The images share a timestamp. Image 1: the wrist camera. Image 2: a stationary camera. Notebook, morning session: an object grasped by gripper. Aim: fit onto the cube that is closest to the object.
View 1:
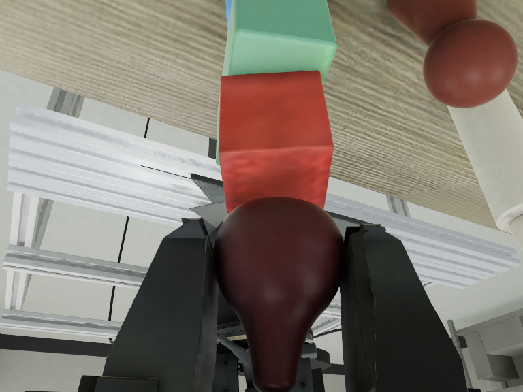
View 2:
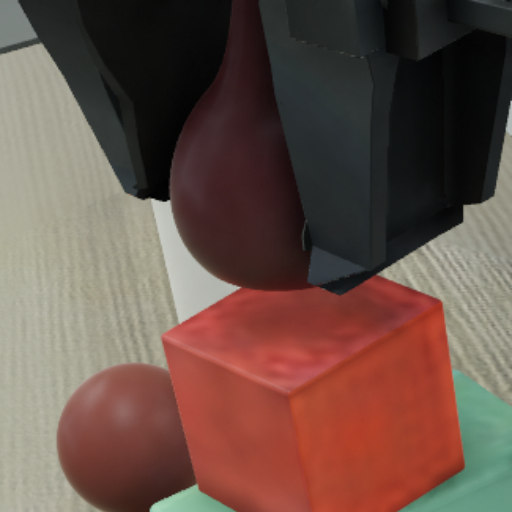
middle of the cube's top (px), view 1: [276, 185]
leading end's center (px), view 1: [279, 225]
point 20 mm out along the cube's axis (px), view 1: [281, 251]
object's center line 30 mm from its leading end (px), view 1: [275, 342]
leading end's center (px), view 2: [295, 238]
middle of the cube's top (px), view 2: [296, 314]
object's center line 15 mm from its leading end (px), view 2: [285, 143]
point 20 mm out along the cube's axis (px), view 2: [274, 190]
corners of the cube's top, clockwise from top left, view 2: [154, 330], [308, 245], [449, 297], [283, 394]
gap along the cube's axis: 11 mm
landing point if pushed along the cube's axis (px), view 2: [307, 307]
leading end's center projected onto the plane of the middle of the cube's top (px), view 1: [277, 190]
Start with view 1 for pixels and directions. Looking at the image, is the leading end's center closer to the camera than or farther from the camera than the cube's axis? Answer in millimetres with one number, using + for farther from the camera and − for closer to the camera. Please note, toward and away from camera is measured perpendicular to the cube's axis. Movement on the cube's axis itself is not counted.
2
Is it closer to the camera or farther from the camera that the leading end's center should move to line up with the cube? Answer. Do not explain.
closer
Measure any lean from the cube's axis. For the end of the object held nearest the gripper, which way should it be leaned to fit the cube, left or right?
right
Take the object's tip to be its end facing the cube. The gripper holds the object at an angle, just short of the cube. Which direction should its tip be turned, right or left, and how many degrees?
Left, 5 degrees
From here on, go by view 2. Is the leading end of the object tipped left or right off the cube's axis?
left
